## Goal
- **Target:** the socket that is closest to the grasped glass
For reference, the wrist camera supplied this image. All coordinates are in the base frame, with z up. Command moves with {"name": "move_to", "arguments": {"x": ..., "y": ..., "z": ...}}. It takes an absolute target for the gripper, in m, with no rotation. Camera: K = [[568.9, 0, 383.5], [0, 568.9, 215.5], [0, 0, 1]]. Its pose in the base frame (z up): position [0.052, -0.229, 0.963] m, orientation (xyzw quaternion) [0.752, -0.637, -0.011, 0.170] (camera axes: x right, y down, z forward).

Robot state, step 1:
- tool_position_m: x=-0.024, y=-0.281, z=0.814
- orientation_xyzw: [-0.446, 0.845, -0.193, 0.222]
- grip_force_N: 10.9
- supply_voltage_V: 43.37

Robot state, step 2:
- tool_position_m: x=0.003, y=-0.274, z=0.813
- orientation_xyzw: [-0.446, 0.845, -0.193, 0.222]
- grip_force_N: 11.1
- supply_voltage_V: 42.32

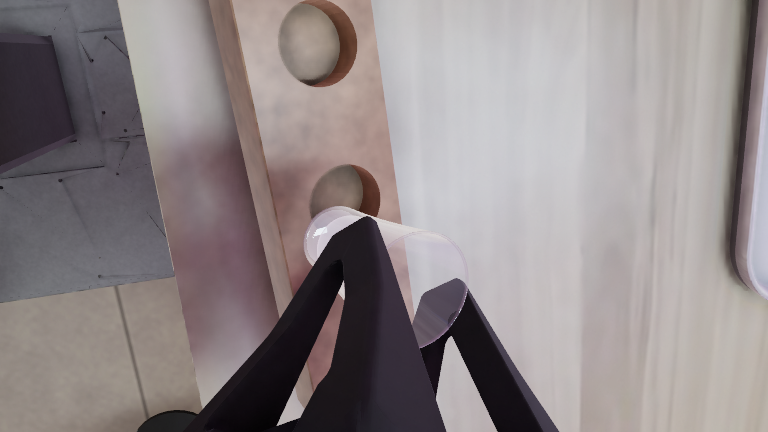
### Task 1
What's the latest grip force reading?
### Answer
11.1 N
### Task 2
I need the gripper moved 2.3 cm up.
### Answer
{"name": "move_to", "arguments": {"x": 0.003, "y": -0.274, "z": 0.836}}
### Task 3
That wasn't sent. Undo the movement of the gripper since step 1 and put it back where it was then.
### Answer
{"name": "move_to", "arguments": {"x": -0.024, "y": -0.281, "z": 0.814}}
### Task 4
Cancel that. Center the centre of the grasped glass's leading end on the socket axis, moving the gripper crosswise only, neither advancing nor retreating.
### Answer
{"name": "move_to", "arguments": {"x": 0.014, "y": -0.281, "z": 0.810}}
